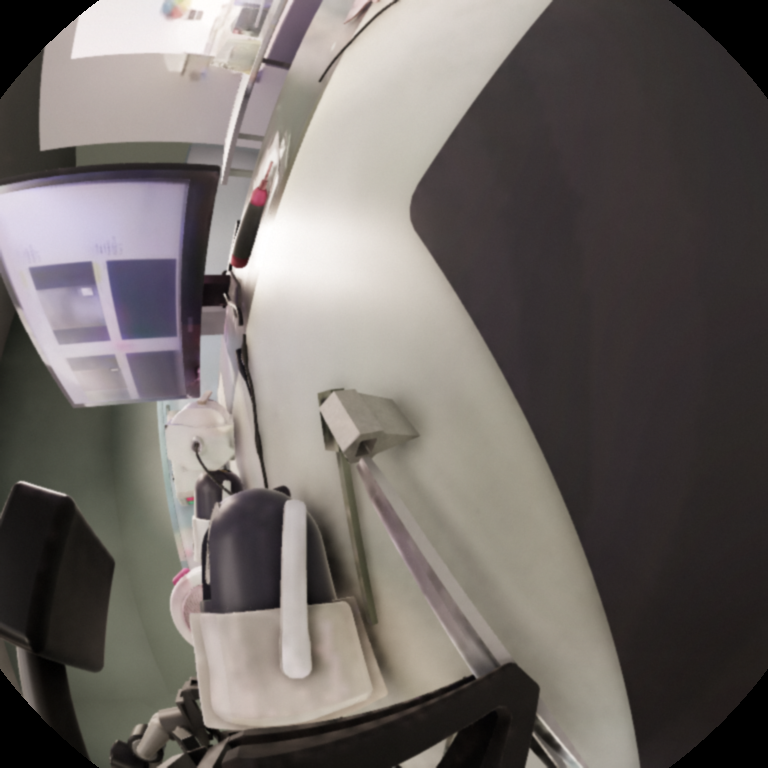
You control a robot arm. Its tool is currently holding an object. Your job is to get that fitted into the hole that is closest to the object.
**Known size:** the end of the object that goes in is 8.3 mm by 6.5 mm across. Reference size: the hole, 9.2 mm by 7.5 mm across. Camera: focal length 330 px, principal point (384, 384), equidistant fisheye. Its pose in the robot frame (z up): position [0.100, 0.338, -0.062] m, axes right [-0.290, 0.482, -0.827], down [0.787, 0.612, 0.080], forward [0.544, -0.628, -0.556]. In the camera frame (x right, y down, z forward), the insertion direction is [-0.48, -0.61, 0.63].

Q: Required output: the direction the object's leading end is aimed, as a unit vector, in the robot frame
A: [0.00, -1.00, -0.03]
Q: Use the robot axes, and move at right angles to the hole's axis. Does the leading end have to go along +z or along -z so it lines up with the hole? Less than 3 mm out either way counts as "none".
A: none
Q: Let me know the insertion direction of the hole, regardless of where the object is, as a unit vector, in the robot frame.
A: [0.00, -1.00, 0.00]
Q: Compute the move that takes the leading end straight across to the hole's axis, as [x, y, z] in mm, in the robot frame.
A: [-7.8, 0.0, 0.6]
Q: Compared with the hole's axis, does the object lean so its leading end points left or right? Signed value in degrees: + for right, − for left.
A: 1
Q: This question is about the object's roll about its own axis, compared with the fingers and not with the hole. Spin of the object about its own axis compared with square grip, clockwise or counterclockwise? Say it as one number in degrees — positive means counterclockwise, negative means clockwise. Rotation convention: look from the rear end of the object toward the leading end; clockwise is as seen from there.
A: -7
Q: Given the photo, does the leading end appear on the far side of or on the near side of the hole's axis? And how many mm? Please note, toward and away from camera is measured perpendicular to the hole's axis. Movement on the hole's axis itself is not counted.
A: far side, 6.8 mm
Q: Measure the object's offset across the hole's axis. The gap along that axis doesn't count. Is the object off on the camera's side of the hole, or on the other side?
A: the other side
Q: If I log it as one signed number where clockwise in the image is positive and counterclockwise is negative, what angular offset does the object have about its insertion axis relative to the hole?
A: 9°
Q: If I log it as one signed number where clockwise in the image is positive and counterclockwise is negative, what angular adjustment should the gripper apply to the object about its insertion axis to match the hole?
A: -9°
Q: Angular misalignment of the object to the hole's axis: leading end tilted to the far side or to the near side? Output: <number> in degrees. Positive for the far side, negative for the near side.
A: 1
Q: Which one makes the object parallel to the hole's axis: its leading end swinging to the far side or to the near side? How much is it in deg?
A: near side, 1°
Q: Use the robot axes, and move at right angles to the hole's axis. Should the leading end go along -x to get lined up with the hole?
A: yes
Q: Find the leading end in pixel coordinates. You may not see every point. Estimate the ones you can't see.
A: (363, 462)
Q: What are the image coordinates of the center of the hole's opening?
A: (366, 447)
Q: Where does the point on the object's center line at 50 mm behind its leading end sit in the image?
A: (428, 570)
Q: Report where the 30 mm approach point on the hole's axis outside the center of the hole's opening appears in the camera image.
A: (406, 510)
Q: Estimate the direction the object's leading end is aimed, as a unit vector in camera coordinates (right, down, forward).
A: [-0.46, -0.61, 0.64]
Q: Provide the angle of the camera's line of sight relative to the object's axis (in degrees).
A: 59°
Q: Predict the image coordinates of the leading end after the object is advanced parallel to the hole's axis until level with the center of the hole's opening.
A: (362, 460)
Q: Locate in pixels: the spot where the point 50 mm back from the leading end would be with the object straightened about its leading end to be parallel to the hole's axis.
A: (431, 569)
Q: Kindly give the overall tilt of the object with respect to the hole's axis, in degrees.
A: 2°
